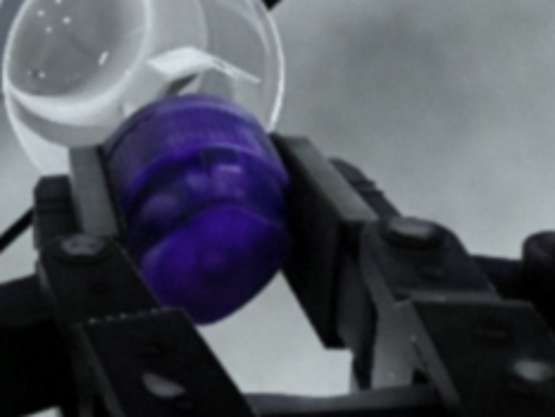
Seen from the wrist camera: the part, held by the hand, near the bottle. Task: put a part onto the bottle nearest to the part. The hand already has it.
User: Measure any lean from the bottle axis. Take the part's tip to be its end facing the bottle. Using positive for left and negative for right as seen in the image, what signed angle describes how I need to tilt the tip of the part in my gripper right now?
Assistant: 4°
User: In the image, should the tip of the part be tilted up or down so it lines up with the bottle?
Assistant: down
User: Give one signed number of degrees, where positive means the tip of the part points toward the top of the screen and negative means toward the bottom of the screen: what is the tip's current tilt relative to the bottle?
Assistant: 17
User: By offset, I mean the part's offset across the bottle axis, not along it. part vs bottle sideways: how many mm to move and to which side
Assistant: 9 mm, right
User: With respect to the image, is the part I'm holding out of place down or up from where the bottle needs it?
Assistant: down
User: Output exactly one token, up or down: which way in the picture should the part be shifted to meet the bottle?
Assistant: up
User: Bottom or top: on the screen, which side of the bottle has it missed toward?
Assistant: bottom
